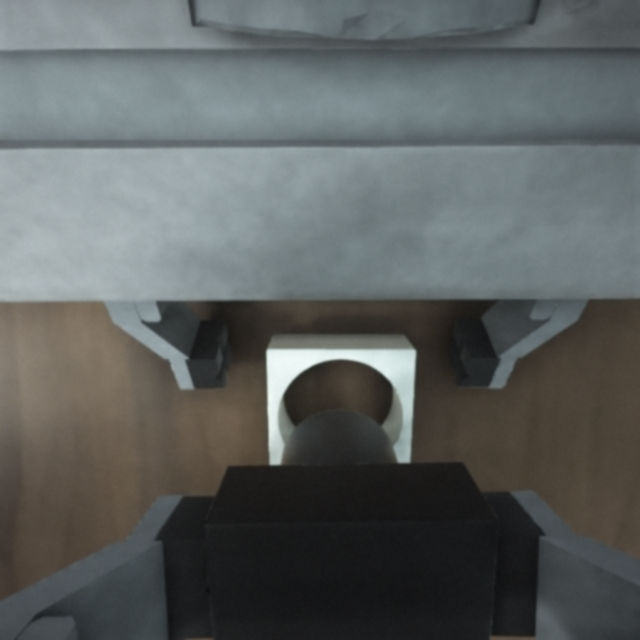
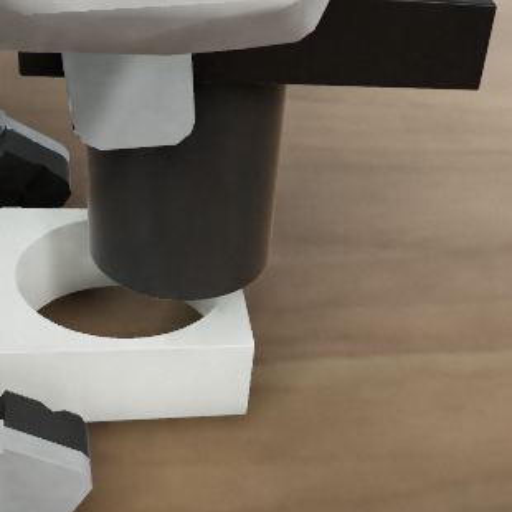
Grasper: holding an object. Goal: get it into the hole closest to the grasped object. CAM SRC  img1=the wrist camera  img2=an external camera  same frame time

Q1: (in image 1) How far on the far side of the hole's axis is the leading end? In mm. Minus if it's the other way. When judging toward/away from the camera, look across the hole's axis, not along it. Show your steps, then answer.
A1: Image 1: leading end at [338, 461], hole at [340, 418]
Image 2: leading end at [181, 247], hole at [123, 274]
Let g be the gap along the axis, d the offset away from image 1's camera, and s the offset to the right in image 1
s ≈ -1.9 mm
In image 1 it looks 13.2 mm out along the axis: 0.43 g + 0.9 d + 0.01 s = 13.2
In image 2 it looks 6.0 mm out along the axis: 0.79 g + 0.1 d + 0.6 s = 6.0
Solving: g = 7.6 mm, d = 11.0 mm
Final answer: 11.0
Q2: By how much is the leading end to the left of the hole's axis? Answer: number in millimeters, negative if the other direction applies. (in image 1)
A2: 1.9
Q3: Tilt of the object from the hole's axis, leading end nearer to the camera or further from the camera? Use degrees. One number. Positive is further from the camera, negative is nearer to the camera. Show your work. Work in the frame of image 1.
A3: If it were straight, the object would be seen about 31° from end-on
It's seen about 30° from end-on
Its rear end leans 31 - 30 = 1° nearer to the camera, so its leading end points further from the camera
Final answer: 1
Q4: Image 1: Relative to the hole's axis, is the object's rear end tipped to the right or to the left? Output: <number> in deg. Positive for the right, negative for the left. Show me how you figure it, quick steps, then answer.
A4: Leading end at [338, 461]
50 mm back along its center line: [346, 589]
If it were straight, that would be at [348, 594]
The difference has a component of 1.5 px to the left
At about 4.91 px/mm, that's 1.5 / 4.91 = 0.3 mm
Its rear end leans asin(0.3 / 50) = 0° that way
Final answer: 0
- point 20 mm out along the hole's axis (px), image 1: [343, 450]
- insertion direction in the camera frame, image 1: [0.00, -0.22, 0.98]
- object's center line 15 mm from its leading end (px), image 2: [183, 186]
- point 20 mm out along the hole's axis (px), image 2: [125, 193]
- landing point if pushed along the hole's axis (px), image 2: [179, 276]
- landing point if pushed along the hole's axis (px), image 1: [337, 449]
